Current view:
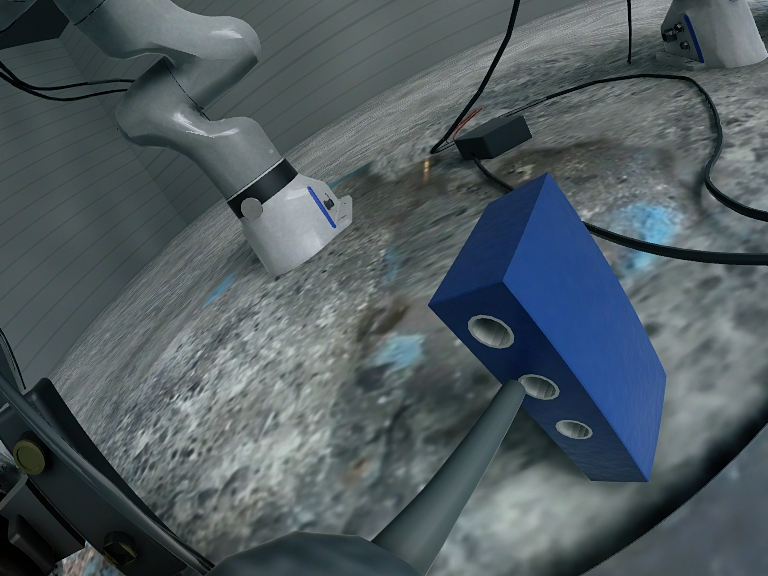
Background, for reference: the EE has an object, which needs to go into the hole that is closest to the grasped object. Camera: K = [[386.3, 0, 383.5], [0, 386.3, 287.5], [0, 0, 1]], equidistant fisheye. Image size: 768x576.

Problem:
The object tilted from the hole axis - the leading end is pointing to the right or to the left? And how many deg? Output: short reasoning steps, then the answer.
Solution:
Leading end at (514, 389)
50 mm back along its center line: (423, 526)
If it were straight, that would be at (440, 545)
The difference has a component of 20.9 px to the left
At about 4.1 px/mm, that's 20.9 / 4.1 = 5.1 mm
Its rear end leans asin(5.1 / 50) = 6° that way, so its leading end points to the right
=> 6° right
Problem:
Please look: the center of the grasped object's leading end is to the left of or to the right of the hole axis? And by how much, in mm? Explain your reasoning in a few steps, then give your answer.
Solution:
Leading end at (514, 389), hole at (538, 387)
Gap along the axis ≈ 3.6 mm
Pushed straight in, it lands at (518, 379)
Its miss has a component of 21.8 px to the left
Scale that way ≈ 3.22 px/mm
Offset = 21.8 / 3.22 = 6.8 mm
=> 6.8 mm left
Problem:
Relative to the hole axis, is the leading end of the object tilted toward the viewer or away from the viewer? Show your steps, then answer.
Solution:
If it were straight, the object would be seen about 61° from end-on
It's seen about 48° from end-on
Its rear end leans 61 - 48 = 13° toward the viewer, so its leading end points away from the viewer
=> away
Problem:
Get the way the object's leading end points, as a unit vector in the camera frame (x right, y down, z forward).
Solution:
[0.60, -0.47, 0.65]
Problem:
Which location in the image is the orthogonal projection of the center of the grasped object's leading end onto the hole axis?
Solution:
(534, 397)
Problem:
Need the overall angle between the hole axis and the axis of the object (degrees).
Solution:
14
